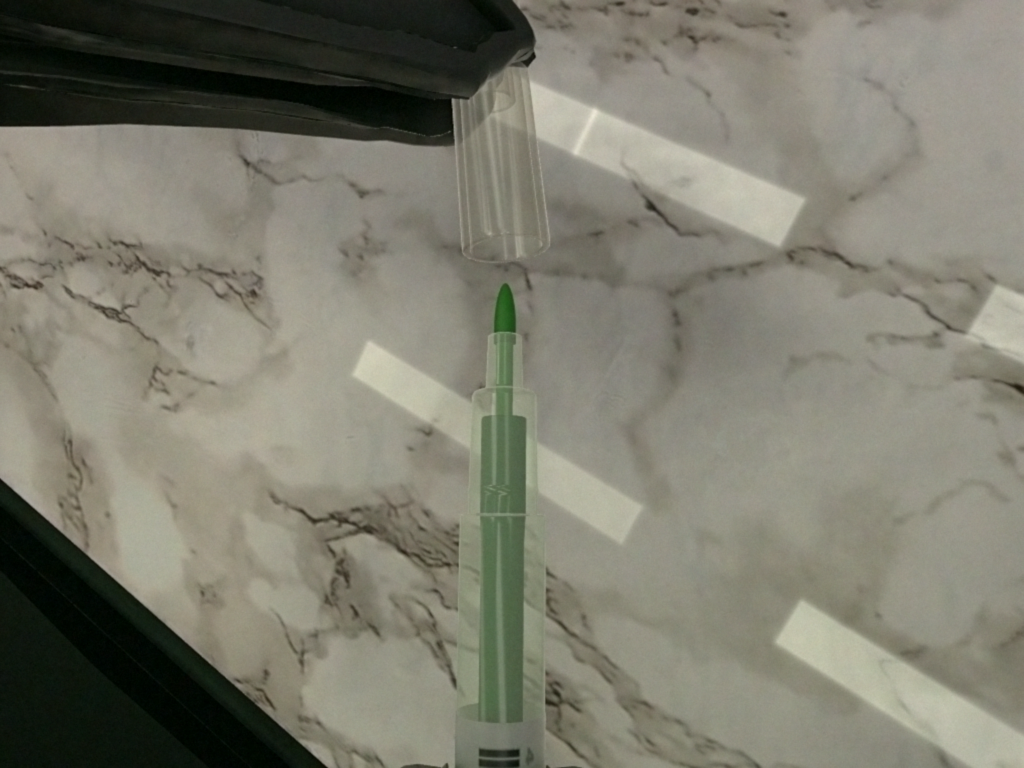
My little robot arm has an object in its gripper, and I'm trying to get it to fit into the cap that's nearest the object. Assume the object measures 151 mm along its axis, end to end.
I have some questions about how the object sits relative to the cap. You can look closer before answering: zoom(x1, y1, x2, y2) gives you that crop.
zoom(380, 200, 680, 500)
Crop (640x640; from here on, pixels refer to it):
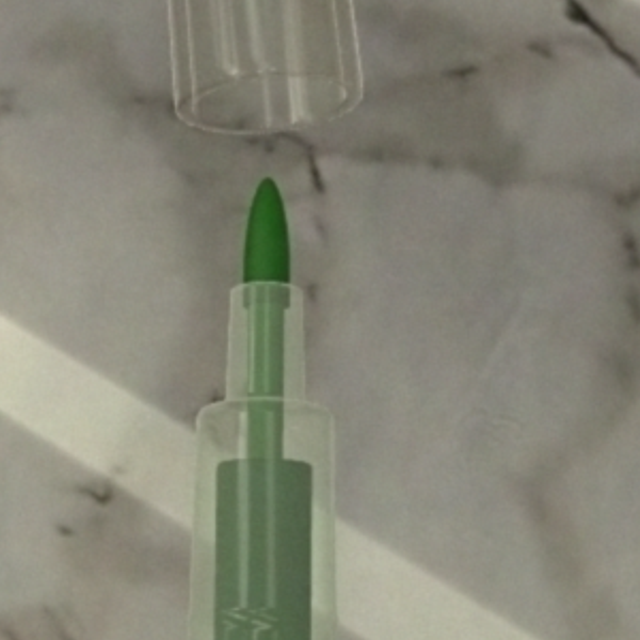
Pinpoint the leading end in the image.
(267, 176)
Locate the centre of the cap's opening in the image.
(269, 104)
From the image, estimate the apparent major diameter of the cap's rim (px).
152
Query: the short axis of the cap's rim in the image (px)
48
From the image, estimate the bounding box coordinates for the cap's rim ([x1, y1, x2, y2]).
[193, 77, 345, 128]
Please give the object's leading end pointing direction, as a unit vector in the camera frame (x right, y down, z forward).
[0.01, -0.99, 0.15]
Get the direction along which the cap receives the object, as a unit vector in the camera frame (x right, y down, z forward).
[-0.10, -0.98, 0.16]
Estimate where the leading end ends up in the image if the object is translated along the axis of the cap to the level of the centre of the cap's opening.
(260, 104)
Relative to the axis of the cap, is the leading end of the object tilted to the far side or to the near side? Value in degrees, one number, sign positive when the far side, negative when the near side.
-0.5
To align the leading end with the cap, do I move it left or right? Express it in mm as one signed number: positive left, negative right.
0
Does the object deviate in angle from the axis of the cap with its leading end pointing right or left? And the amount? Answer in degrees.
6.2 degrees right
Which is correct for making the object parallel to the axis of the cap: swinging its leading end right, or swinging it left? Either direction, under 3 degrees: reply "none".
Left
